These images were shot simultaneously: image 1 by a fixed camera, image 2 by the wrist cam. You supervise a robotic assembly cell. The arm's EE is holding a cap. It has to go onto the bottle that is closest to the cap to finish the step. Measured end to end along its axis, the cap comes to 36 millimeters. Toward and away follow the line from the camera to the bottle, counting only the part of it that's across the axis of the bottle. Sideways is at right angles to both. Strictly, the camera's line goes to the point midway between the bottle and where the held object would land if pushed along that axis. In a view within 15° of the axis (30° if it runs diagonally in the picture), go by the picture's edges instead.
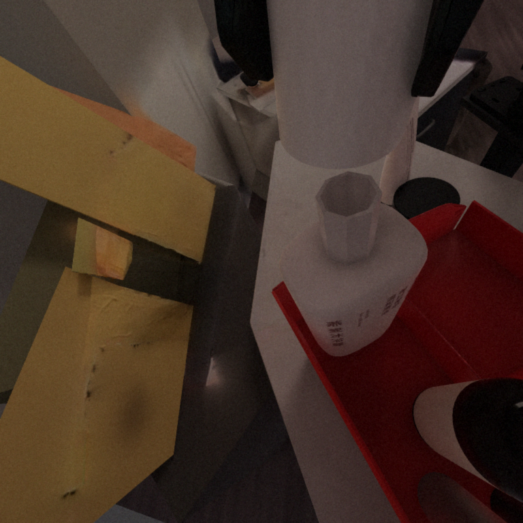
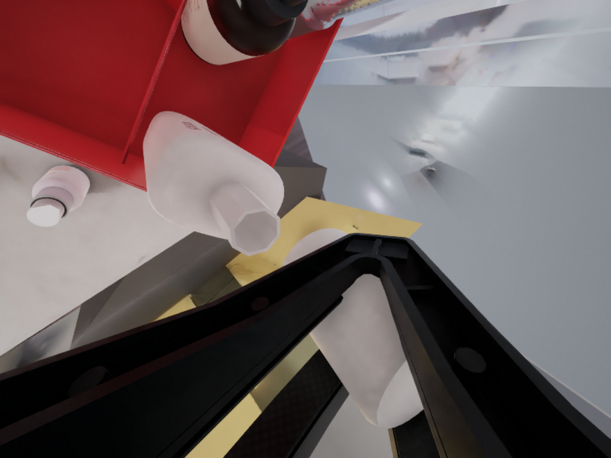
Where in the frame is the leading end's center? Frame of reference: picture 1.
[339, 126]

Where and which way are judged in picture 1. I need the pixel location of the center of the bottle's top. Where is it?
[347, 194]

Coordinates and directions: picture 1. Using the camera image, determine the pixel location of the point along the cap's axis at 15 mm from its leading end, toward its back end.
[348, 42]

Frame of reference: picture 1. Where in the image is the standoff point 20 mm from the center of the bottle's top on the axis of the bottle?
[347, 143]

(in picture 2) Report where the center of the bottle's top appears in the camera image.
[257, 232]

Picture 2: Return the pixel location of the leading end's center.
[320, 269]

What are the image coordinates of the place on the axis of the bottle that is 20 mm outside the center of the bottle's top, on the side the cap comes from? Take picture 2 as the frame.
[280, 261]

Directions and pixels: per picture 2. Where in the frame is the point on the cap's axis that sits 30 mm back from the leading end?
[400, 348]

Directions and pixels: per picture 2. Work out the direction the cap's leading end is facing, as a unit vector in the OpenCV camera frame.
[-0.46, -0.37, 0.81]

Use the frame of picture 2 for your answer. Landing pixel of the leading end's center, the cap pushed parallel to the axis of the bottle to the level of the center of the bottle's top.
[276, 224]

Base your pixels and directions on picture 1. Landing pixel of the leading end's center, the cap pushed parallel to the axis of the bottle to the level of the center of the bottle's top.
[341, 214]

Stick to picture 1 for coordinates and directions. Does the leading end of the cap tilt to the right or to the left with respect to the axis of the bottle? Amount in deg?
Left, 7°

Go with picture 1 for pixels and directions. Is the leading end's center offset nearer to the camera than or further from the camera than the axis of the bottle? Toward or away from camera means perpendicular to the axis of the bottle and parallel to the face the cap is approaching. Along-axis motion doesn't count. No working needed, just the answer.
Nearer

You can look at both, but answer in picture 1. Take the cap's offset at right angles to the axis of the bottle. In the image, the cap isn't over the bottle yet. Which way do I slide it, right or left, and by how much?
Right, 2 mm

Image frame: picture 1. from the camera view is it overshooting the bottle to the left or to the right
to the left
